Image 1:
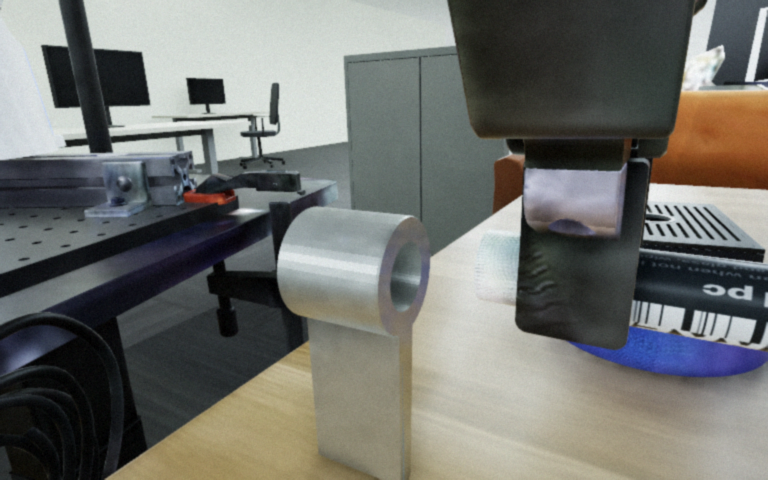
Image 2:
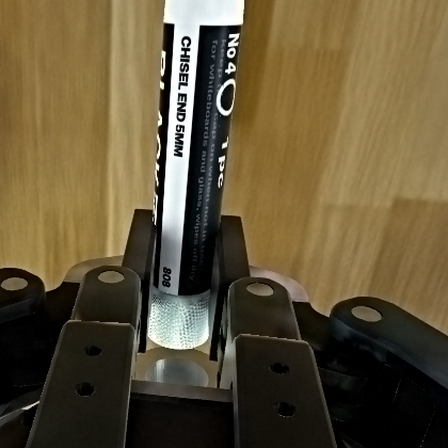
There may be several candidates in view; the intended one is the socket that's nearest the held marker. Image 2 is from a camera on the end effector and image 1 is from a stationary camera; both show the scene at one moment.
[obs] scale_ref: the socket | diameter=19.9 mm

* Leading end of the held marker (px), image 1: [485, 264]

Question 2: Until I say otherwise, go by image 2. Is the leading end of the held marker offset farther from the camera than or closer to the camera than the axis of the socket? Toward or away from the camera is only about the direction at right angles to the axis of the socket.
Closer

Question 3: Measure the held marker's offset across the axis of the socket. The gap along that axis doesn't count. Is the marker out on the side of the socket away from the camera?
No
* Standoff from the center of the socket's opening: 21.9 mm
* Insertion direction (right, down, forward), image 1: [-0.88, -0.11, 0.46]
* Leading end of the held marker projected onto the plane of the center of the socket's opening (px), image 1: [407, 253]
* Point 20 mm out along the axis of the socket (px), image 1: [476, 288]
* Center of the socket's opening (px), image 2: [176, 377]
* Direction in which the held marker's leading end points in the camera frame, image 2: [-0.01, 0.88, 0.47]
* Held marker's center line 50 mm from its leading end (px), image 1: [723, 300]
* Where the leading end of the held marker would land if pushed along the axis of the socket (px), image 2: [173, 390]
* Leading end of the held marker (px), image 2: [177, 331]
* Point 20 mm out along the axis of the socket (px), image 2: [179, 324]

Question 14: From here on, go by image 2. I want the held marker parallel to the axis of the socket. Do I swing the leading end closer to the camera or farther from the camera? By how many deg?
0 deg

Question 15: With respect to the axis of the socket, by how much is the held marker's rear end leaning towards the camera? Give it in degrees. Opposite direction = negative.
0

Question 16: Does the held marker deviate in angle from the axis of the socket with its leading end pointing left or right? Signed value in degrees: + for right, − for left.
-1
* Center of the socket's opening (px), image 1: [406, 276]
